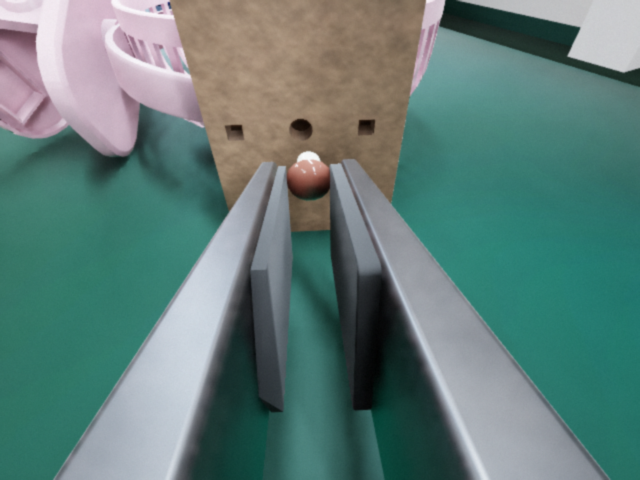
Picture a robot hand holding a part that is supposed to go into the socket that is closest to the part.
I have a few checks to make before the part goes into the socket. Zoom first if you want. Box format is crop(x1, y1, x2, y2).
crop(260, 100, 370, 210)
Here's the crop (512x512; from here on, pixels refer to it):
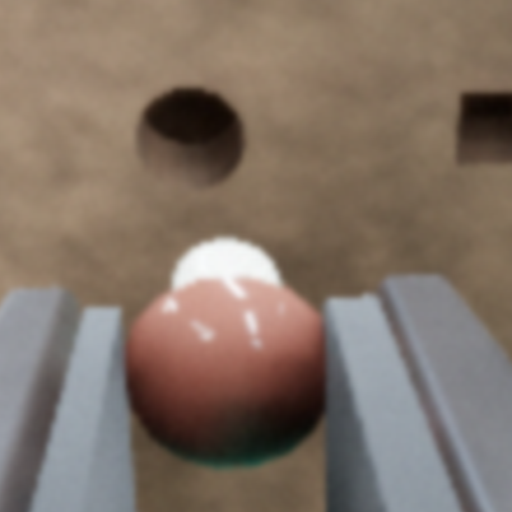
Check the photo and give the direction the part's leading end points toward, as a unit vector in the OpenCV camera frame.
[-0.05, -0.70, 0.71]
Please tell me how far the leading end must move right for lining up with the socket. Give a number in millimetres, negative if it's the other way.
-2
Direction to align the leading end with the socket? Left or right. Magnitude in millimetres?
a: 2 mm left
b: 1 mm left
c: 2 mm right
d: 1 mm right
a
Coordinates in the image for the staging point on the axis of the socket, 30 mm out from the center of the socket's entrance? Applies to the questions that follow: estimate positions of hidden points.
[194, 387]
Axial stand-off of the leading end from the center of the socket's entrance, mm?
20 mm
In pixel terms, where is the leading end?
[226, 289]
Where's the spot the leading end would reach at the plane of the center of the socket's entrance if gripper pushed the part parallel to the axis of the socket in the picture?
[219, 141]
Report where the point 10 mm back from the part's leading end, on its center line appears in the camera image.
[230, 381]
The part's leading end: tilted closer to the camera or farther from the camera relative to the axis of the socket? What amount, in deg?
1 degree farther
